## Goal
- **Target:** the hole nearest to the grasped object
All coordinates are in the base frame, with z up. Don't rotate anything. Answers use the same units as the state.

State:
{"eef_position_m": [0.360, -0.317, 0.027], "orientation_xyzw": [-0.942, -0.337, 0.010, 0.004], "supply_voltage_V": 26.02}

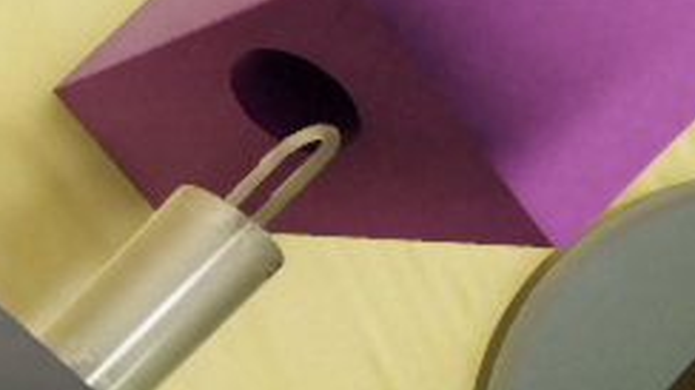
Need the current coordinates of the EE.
[0.360, -0.317, 0.027]
